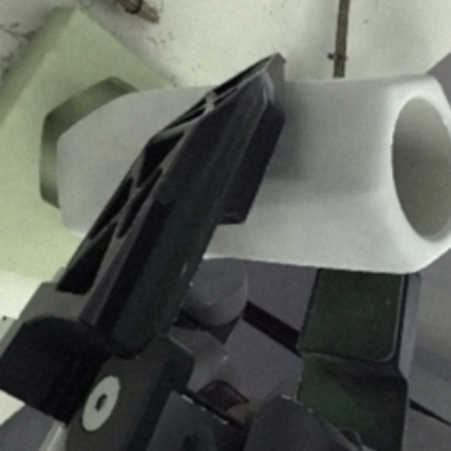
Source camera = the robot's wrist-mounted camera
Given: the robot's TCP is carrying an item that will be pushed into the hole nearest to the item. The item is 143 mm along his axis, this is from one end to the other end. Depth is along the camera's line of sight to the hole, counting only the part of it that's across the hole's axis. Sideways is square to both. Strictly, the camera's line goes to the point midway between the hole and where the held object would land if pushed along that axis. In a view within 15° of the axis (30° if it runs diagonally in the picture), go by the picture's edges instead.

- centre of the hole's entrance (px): (108, 151)
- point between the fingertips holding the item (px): (333, 126)
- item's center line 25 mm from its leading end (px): (156, 173)
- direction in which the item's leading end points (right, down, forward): [-0.62, 0.11, 0.77]
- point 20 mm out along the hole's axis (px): (131, 161)
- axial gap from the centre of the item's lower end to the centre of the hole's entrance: 19.8 mm
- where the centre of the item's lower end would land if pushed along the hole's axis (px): (107, 164)
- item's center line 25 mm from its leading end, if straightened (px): (162, 189)
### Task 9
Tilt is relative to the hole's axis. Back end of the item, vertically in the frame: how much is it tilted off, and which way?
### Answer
12°, up
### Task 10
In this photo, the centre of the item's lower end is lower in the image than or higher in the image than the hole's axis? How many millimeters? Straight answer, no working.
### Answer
6.0 mm lower
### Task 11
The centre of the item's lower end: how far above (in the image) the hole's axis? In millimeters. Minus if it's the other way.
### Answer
-6.0
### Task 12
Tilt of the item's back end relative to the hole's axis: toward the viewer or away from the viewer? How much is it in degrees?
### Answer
14 deg toward
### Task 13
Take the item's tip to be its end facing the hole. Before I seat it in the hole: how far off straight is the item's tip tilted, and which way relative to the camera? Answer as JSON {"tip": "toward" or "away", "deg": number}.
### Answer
{"tip": "away", "deg": 14}
